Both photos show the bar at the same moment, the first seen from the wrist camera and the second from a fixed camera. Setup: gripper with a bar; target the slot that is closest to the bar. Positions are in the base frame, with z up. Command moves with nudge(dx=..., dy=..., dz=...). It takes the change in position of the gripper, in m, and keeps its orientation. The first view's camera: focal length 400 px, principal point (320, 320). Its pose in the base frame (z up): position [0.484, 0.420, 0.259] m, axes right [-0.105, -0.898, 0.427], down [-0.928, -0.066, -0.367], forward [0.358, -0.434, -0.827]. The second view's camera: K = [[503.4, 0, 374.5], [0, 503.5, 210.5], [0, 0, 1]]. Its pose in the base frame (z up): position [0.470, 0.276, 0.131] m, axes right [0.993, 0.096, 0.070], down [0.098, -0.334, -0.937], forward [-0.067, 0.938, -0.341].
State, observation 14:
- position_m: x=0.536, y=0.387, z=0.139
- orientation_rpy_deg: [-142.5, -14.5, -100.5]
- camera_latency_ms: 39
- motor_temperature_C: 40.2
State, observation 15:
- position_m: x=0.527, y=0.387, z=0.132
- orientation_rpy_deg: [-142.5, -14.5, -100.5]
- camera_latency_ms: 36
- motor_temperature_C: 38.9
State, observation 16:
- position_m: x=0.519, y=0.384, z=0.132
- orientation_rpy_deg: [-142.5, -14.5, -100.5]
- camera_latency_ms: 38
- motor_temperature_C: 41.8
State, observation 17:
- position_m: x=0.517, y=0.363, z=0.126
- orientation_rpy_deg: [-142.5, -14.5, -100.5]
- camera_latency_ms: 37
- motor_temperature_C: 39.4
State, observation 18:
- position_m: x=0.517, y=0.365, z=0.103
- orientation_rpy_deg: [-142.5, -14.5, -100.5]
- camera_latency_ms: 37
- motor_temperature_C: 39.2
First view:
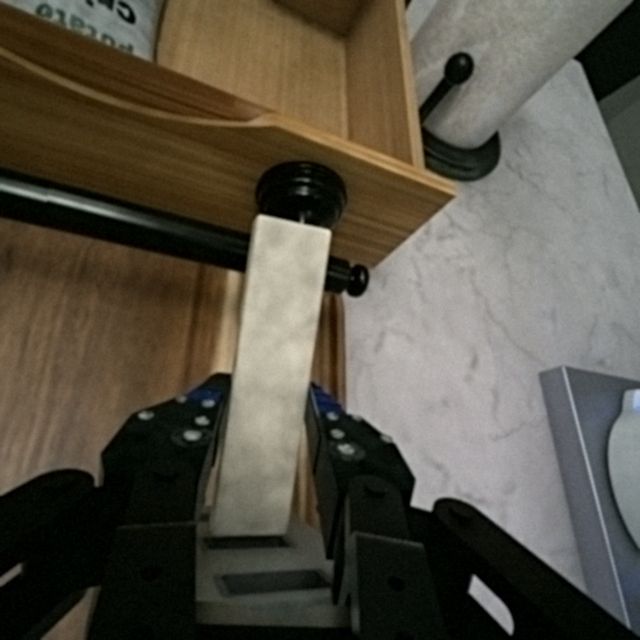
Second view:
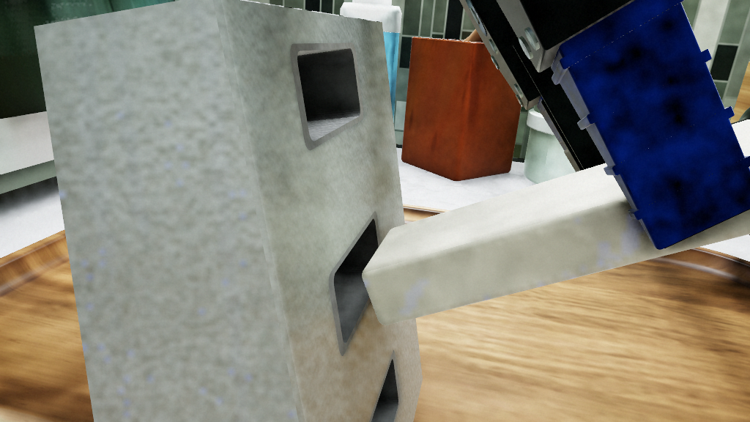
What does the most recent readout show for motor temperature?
39.2 C
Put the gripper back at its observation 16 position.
nudge(dx=0.002, dy=0.019, dz=0.029)
